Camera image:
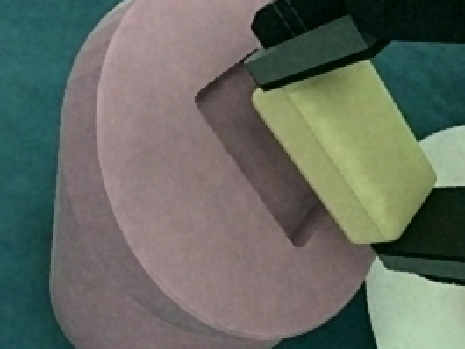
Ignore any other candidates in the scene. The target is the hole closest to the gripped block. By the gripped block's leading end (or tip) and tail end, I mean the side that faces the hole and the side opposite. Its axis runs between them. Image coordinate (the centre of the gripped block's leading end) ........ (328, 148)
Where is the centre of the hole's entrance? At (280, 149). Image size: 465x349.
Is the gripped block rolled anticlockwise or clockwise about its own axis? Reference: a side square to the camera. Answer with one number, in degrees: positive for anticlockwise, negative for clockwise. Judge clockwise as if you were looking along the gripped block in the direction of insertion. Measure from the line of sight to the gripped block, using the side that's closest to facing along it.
26
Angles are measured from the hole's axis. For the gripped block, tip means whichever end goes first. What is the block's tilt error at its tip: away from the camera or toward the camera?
The tip is off by 4° away from the camera.
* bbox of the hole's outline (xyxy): [190, 41, 348, 254]
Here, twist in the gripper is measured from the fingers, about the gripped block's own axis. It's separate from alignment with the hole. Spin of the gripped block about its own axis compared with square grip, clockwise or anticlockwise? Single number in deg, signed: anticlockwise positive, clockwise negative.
0
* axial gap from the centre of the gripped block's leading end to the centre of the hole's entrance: 14.5 mm
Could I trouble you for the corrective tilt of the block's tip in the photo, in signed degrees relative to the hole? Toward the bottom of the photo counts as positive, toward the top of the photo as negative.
-2°
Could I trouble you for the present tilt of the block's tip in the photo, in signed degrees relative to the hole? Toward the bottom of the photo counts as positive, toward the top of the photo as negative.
+2°
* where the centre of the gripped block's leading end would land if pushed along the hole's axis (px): (285, 157)
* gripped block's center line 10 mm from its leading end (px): (359, 140)
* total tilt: 5°
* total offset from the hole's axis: 2.6 mm
